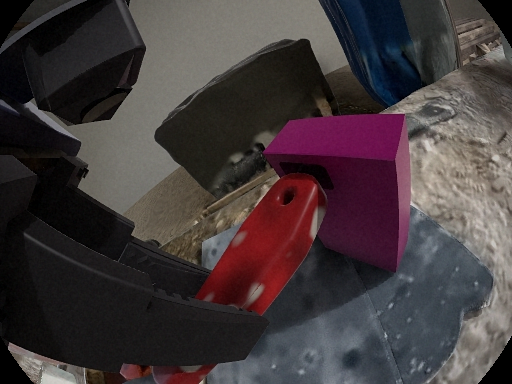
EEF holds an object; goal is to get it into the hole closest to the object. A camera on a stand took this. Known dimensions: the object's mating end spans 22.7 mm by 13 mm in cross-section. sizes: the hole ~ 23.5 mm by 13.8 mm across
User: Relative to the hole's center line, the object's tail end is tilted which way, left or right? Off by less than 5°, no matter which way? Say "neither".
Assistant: neither

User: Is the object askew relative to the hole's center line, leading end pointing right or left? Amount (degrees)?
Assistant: 1.2° left

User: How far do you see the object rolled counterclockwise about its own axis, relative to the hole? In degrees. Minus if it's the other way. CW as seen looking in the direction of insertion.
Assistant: +3.0

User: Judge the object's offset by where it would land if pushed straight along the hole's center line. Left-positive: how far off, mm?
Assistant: -2 mm

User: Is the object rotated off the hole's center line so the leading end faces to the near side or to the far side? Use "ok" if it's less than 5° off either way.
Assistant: ok

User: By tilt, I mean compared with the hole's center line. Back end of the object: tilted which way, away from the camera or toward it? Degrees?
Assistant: Away from the camera, 2.8°

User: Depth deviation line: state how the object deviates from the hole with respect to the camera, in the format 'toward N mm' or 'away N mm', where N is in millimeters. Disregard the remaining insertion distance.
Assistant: toward 1 mm

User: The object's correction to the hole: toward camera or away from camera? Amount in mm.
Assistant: Away from camera, 1 mm.

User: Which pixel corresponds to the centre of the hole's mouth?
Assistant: (305, 175)

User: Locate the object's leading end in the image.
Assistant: (308, 181)

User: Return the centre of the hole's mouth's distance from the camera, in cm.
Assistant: 8.2 cm

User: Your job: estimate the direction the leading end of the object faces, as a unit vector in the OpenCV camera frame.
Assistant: [0.56, -0.78, 0.27]

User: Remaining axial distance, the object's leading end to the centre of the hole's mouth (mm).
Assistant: 2 mm

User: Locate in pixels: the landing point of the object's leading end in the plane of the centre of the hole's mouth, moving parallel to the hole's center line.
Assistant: (311, 177)

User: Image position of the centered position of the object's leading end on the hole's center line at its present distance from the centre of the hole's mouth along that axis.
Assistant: (302, 179)

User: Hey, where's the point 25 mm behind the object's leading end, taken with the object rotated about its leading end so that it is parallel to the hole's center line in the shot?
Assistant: (273, 234)
